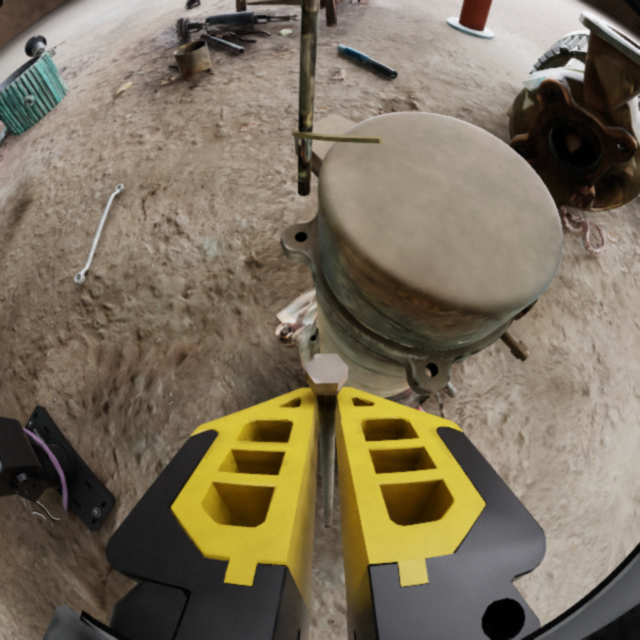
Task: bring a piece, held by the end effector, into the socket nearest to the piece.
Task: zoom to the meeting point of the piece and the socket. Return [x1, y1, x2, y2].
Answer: [220, 120, 360, 260]
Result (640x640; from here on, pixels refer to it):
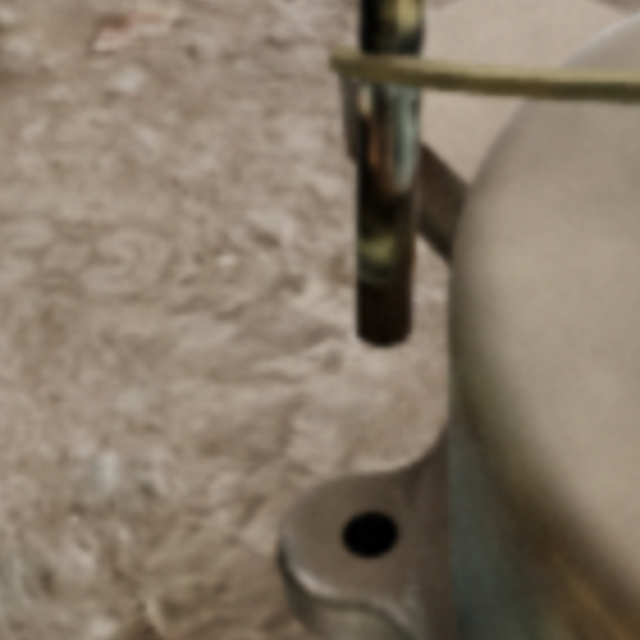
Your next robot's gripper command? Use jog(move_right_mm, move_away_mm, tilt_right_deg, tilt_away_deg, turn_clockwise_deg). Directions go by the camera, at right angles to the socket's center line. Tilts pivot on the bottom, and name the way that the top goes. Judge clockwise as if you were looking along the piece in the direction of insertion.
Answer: jog(-3.5, -6.1, -5, -10, 0)
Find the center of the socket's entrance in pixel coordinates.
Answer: (370, 535)
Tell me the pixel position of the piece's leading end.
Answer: (383, 333)
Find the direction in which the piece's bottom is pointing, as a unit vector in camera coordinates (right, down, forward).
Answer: [-0.05, 0.50, 0.87]
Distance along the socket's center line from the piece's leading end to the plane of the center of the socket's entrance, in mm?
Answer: 24 mm
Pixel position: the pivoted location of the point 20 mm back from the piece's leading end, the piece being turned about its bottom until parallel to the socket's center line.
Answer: (368, 177)
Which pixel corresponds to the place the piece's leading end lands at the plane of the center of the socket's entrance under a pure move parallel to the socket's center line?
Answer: (397, 484)
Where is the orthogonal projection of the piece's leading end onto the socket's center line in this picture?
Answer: (351, 387)
